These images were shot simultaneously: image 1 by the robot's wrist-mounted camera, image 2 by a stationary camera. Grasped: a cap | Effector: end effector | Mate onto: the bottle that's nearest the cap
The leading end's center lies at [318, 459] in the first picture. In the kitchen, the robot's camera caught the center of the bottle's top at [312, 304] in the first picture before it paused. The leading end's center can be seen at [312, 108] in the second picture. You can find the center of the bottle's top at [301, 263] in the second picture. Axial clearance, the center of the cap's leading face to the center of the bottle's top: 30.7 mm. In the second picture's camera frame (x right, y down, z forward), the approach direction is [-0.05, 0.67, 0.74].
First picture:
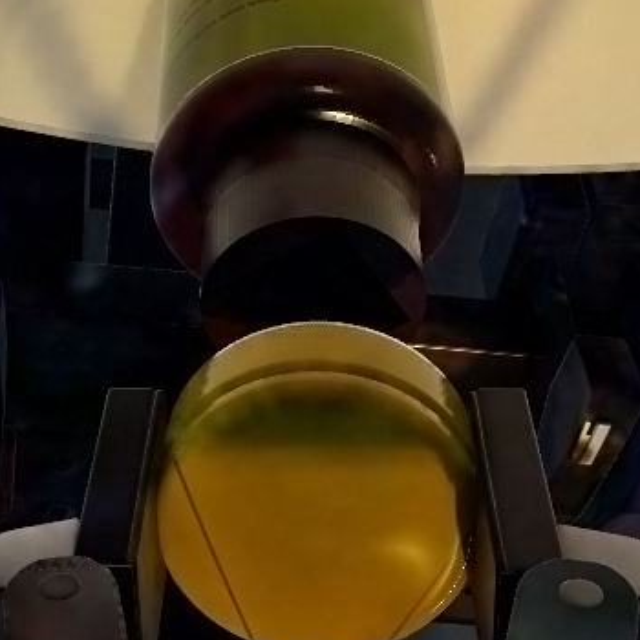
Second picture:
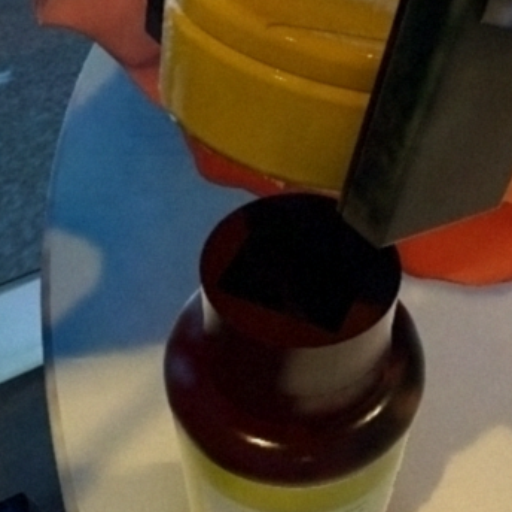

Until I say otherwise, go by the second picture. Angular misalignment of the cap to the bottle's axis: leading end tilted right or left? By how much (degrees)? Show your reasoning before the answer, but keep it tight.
Leading end at [312, 108]
10 mm back along its center line: [330, 36]
If it were straight, that would be at [316, 42]
The difference has a component of 14.7 px right
At about 8.13 px/mm, that's 14.7 / 8.13 = 1.8 mm
Its rear end leans asin(1.8 / 10) = 10° that way, so its leading end points left
=> 10° left
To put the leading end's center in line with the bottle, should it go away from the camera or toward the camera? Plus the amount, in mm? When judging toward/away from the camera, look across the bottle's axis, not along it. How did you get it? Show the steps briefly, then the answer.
The second picture: leading end at [312, 108], bottle at [301, 263]
The first picture: leading end at [318, 459], bottle at [312, 304]
Let g be the gap along the axis, d the offset away from the second picture's camera, and s the offset to the right in the second picture
s ≈ 0.2 mm
In the second picture it looks 20.3 mm out along the axis: 0.65 g + 0.76 d = 20.3
In the first picture it looks 20.0 mm out along the axis: 0.67 g - 0.48 d - 0.57 s = 20.0
Solving: g = 30.5 mm, d = 0.6 mm
=> 0.6 mm toward
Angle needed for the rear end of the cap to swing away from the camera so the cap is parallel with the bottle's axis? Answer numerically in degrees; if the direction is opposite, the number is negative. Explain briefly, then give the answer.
If it were straight, the cap would be seen about 52° from end-on
It's seen about 65° from end-on
Its rear end leans 65 - 52 = 13° away from the camera, so its leading end points toward the camera
=> -13
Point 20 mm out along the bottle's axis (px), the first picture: [318, 403]
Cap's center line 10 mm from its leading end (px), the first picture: [317, 502]
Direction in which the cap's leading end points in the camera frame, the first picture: [0.10, -0.46, 0.88]
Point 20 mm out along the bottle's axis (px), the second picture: [306, 171]
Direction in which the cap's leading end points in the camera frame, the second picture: [-0.24, 0.79, 0.57]
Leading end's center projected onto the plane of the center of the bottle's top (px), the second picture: [303, 260]
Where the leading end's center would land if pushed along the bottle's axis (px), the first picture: [310, 301]
